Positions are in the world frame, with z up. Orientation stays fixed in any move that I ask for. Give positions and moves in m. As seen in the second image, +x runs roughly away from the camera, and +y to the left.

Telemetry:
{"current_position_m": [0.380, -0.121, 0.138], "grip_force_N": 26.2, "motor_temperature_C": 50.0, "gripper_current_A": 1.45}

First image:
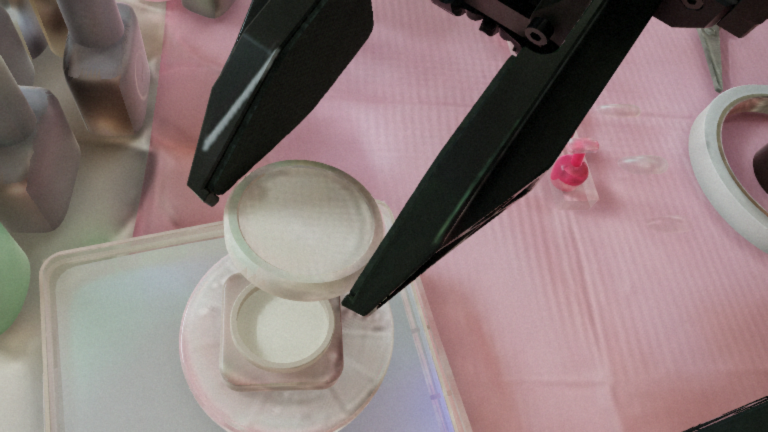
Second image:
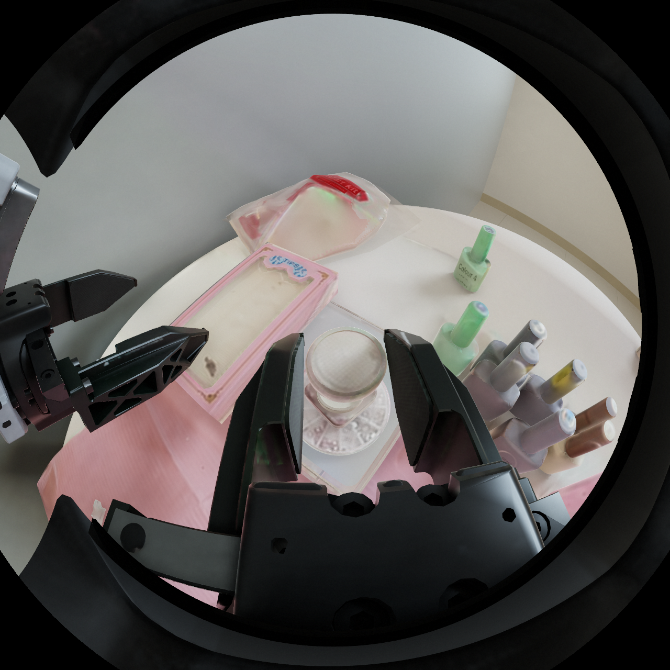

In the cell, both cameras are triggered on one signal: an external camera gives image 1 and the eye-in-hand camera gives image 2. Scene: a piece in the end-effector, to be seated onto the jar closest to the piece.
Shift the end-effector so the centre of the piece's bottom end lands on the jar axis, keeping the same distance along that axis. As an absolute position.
[0.386, -0.120, 0.138]
